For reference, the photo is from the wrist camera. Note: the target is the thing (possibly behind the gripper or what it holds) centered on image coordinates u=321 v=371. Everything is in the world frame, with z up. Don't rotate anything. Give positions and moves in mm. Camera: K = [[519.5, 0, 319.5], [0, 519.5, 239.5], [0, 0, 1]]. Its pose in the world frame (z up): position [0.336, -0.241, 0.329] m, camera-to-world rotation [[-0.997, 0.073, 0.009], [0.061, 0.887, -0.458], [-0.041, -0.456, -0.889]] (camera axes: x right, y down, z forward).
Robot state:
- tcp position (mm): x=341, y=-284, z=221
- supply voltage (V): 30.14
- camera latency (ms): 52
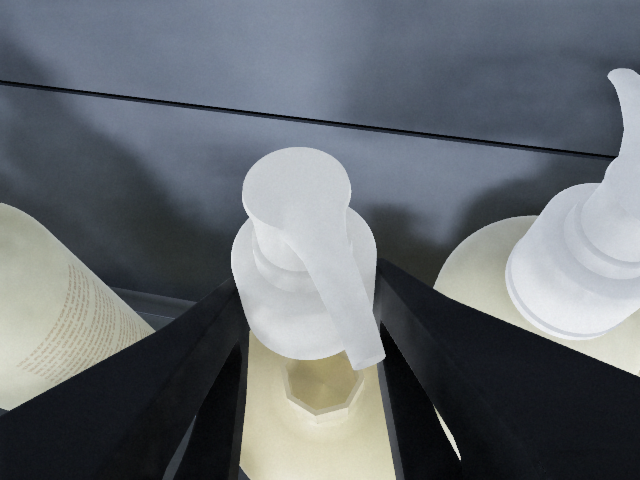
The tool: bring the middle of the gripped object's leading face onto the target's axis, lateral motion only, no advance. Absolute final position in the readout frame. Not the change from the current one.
x=340, y=-276, z=221
